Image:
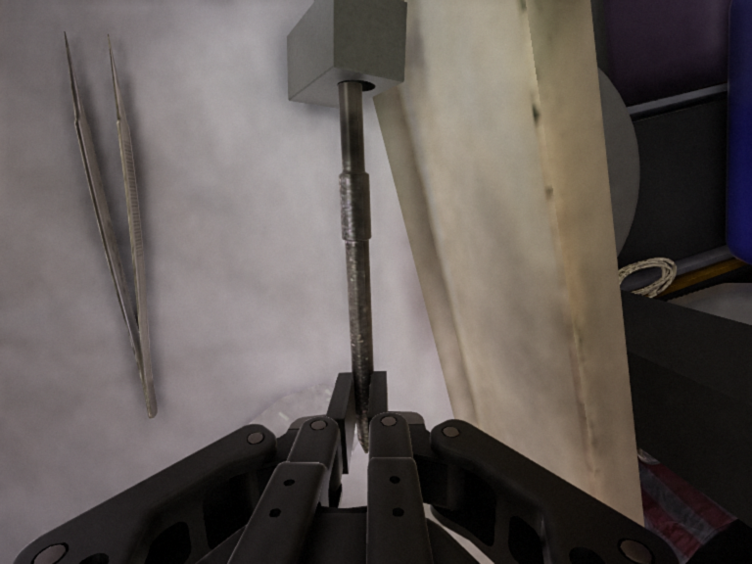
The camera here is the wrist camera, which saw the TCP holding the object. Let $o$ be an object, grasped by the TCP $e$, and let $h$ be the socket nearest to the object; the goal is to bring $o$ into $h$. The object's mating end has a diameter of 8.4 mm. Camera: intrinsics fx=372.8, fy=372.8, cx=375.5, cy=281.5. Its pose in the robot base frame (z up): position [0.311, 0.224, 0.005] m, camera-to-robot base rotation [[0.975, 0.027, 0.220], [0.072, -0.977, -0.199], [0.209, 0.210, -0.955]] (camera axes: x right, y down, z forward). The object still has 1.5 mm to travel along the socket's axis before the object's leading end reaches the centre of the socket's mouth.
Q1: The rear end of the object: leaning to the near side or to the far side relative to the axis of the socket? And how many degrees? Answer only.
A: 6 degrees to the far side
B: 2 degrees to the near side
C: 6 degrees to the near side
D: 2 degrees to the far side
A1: D
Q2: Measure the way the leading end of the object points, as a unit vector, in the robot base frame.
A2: [-0.11, 0.99, 0.03]
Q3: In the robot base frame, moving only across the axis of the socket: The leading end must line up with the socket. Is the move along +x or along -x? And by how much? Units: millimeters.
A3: 3.2 mm +x
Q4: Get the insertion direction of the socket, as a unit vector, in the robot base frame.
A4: [-0.05, 1.00, 0.00]
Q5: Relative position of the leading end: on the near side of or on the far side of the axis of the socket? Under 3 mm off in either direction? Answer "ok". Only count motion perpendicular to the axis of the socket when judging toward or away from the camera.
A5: Near side
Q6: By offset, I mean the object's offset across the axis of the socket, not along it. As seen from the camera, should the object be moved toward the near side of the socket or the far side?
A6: far
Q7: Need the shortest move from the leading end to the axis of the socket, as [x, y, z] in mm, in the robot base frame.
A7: [3.2, 0.2, -5.9]
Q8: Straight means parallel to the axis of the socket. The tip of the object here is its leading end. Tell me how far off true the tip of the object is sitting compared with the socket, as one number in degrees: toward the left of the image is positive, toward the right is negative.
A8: 3°
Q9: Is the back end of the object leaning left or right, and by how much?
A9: Right, 3°
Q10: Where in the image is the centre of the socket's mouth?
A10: (356, 86)
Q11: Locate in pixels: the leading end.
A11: (349, 84)
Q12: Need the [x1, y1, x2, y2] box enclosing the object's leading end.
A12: [337, 81, 361, 87]
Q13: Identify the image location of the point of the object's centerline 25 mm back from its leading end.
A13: (353, 160)
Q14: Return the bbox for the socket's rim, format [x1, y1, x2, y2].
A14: [336, 79, 375, 91]
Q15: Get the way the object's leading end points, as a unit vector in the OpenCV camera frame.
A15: [-0.03, -0.97, -0.25]
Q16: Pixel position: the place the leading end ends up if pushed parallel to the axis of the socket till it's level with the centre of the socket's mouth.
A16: (349, 80)
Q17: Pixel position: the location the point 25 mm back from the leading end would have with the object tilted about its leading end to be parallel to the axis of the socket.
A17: (349, 160)
